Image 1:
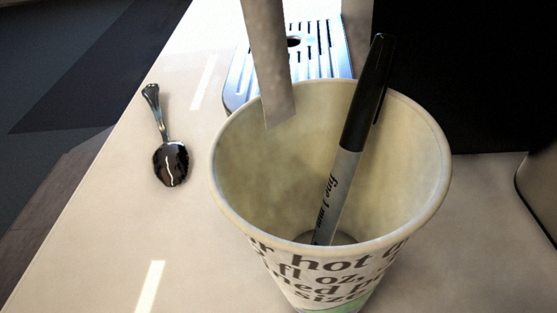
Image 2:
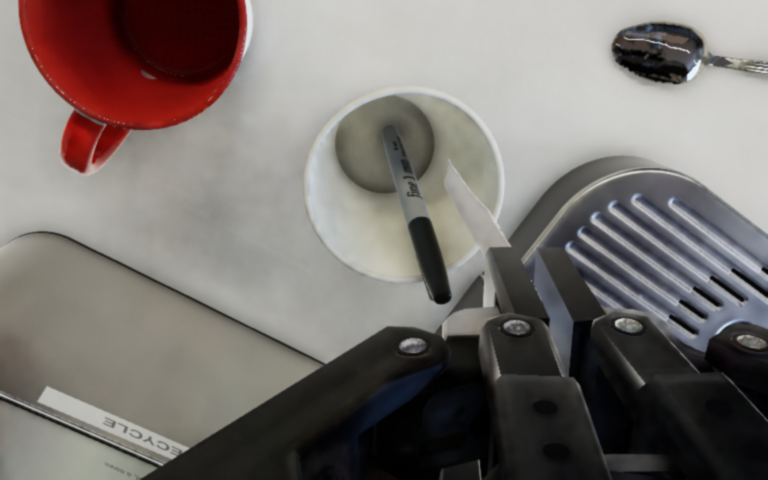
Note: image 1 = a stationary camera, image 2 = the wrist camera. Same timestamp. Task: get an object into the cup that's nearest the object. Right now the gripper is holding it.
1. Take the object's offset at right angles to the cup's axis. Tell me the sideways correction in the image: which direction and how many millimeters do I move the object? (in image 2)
Left, 19 mm
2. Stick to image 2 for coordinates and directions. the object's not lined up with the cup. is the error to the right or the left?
to the right
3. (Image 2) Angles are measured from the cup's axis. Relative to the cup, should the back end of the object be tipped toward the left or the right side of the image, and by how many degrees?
Toward the right side, 4 degrees
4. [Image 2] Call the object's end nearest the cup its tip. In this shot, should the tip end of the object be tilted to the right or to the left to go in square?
It should be tilted to the left.
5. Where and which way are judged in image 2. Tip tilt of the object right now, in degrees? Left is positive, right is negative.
-4°
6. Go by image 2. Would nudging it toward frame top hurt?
Yes
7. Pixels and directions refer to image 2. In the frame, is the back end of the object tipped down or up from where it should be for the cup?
up
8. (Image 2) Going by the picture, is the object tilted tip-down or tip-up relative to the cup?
tip-down
